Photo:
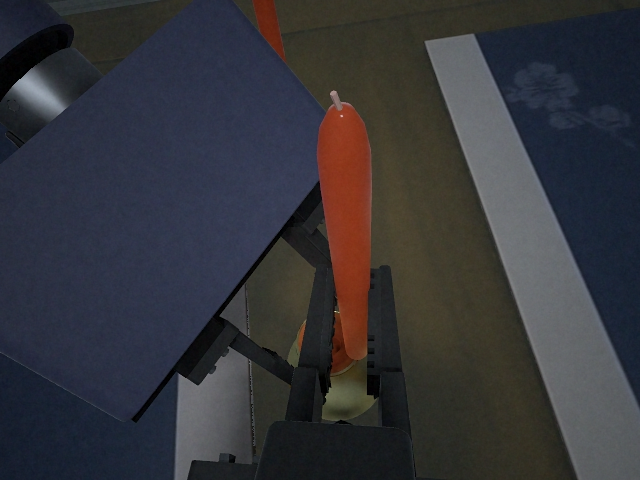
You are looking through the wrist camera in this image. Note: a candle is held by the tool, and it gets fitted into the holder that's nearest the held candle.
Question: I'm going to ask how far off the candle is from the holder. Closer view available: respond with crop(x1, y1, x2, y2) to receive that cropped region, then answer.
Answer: crop(260, 260, 480, 480)
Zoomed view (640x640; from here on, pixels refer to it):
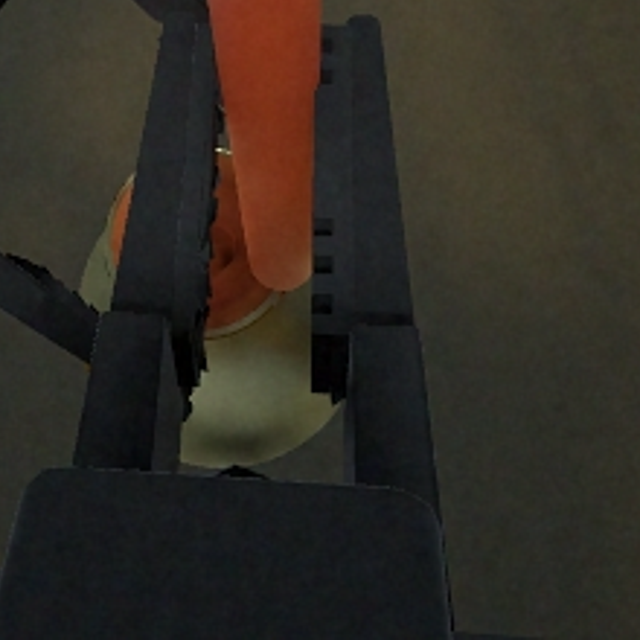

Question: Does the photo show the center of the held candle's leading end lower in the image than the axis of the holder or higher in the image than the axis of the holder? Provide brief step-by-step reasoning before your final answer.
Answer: Leading end at (281, 258), holder at (199, 238)
Gap along the axis ≈ 2.3 mm
Pushed straight in, it lands at (282, 261)
Its miss has a component of 25.2 px toward the bottom of the picture
Scale that way ≈ 5.64 px/mm
Offset = 25.2 / 5.64 = 4.5 mm
Answer: lower

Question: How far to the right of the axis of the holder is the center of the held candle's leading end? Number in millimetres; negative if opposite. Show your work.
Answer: Leading end at (281, 258), holder at (199, 238)
Gap along the axis ≈ 2.3 mm
Pushed straight in, it lands at (282, 261)
Its miss has a component of 81.8 px right
Scale that way ≈ 5.61 px/mm
Offset = 81.8 / 5.61 = 14.6 mm
Answer: 14.6
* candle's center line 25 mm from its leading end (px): (279, 220)
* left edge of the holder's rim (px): (114, 240)
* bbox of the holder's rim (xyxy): [115, 155, 285, 326]
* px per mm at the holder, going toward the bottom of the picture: 5.6
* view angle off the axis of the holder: 14 degrees
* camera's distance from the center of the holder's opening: 22.2 cm
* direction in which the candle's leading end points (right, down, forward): [0.09, 0.47, 0.88]
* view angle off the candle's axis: 13 degrees
